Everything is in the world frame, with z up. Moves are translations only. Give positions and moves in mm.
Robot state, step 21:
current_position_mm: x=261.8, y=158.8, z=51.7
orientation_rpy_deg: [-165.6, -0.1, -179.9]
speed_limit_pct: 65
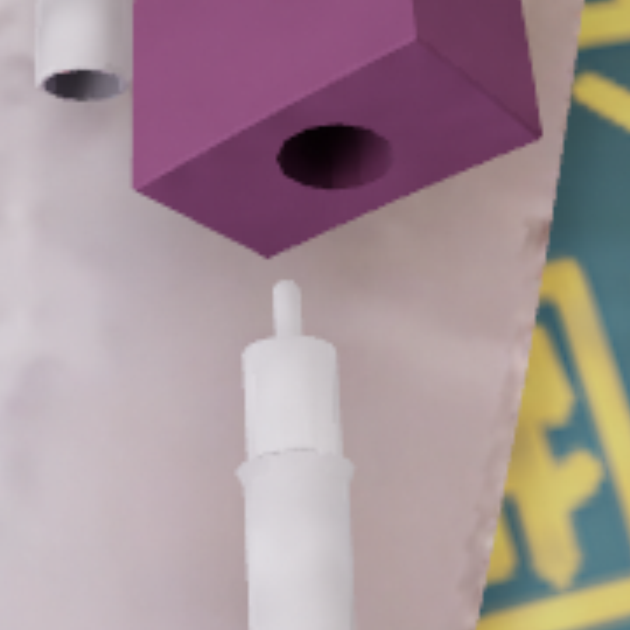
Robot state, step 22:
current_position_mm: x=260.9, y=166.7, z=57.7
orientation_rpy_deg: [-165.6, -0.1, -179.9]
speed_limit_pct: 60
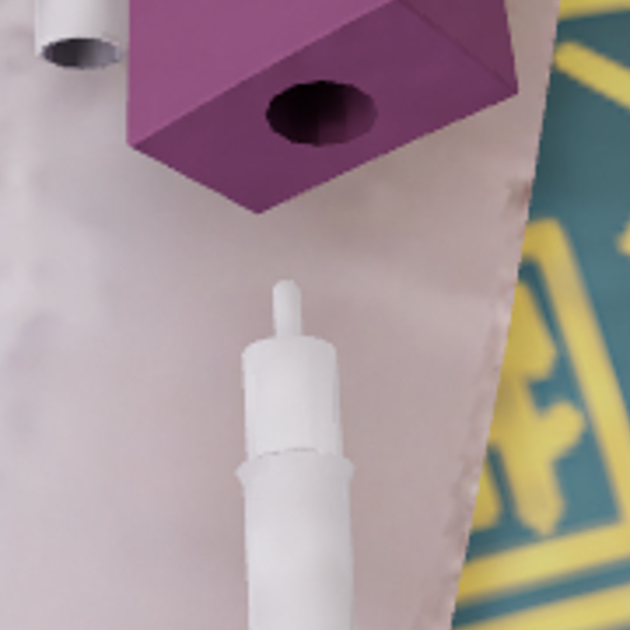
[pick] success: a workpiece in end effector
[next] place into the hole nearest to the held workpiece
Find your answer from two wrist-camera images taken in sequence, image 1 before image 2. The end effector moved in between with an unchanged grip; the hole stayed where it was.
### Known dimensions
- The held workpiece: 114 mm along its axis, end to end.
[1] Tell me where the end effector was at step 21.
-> x=261.8, y=158.8, z=51.7
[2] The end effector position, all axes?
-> x=260.9, y=166.7, z=57.7
